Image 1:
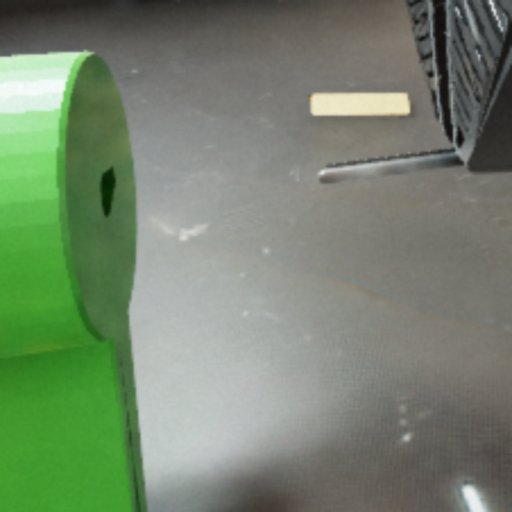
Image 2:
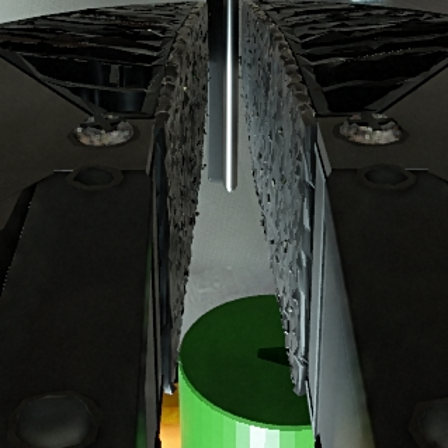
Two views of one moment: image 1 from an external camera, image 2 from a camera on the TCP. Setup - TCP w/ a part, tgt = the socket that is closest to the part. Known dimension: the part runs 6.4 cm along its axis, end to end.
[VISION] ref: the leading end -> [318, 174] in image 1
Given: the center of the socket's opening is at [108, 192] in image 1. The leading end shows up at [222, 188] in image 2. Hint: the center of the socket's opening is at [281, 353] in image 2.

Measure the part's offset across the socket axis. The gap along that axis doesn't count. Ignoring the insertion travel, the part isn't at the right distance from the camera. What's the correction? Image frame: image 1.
Bring it closer to the camera.
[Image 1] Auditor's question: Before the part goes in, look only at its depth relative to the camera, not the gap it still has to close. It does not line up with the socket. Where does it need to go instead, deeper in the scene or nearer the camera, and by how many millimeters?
Nearer the camera, 12 mm
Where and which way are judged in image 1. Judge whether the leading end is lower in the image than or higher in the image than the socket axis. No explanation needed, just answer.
Lower
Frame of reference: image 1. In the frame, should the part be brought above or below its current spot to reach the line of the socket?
Above
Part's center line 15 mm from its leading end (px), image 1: [410, 162]
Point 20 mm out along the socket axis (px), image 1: [267, 175]
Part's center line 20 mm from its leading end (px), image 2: [223, 79]
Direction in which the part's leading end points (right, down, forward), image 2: [0.03, 0.90, 0.44]
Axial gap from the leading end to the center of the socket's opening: 28 mm
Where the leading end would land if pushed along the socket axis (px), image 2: [223, 325]
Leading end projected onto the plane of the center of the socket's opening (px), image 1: [129, 194]
